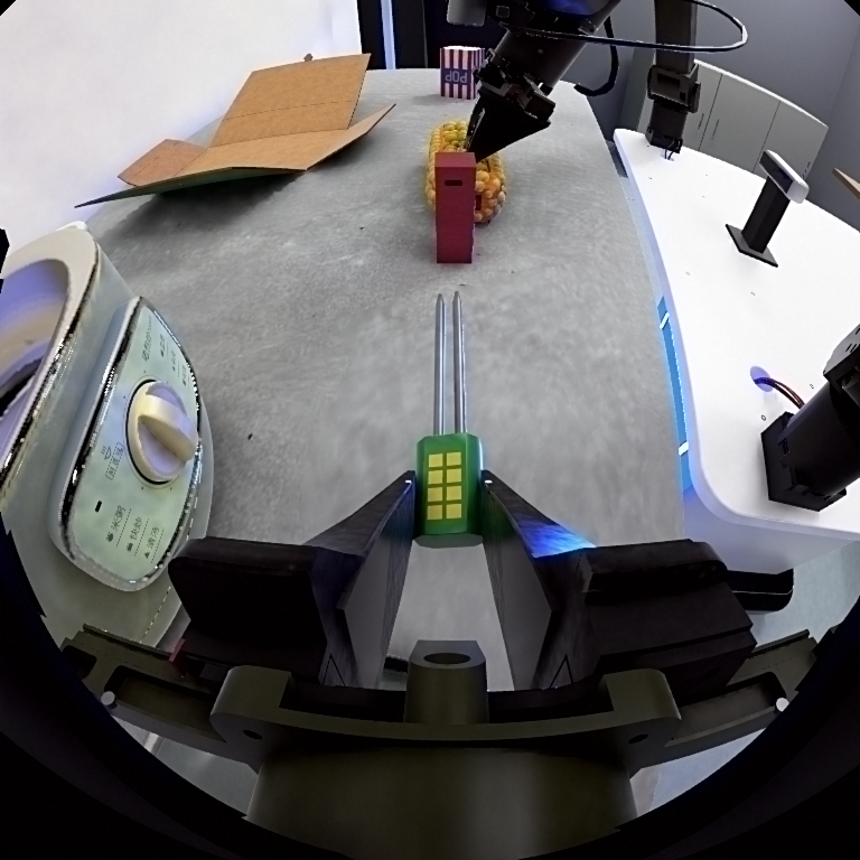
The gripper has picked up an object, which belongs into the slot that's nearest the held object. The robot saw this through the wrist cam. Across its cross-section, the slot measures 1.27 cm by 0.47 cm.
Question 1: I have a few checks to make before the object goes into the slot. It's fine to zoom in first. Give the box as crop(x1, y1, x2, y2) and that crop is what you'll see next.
crop(340, 100, 600, 360)
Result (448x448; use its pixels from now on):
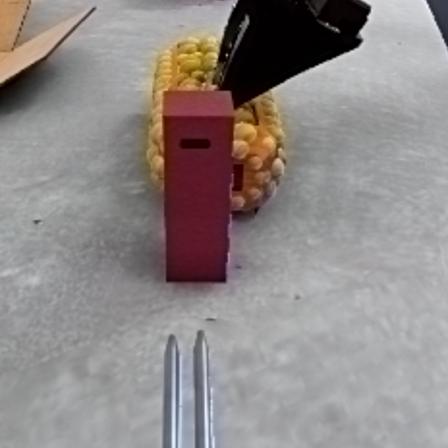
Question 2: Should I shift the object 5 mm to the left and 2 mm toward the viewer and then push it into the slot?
No. That move goes the wrong way. Turn the object 12° clockwise, as seen from its rear end. Move the object 5 mm to the right and 2 mm toward the viewer. Then guide it straight in.
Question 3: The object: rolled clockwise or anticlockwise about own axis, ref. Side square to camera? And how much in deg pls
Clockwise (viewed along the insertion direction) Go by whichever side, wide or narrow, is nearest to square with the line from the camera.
11° anticlockwise
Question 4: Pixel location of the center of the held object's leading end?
(186, 334)
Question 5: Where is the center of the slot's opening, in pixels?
(194, 143)
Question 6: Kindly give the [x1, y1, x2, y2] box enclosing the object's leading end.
[167, 328, 205, 339]
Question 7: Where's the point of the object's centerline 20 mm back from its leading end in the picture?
(186, 383)
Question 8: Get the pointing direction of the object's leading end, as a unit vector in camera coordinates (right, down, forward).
[0.02, -0.85, 0.52]
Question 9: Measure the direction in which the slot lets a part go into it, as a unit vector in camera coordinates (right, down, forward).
[0.02, -0.87, 0.50]
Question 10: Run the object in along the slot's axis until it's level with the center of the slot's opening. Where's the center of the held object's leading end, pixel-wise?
(181, 147)
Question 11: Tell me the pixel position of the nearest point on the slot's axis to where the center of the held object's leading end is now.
(205, 328)
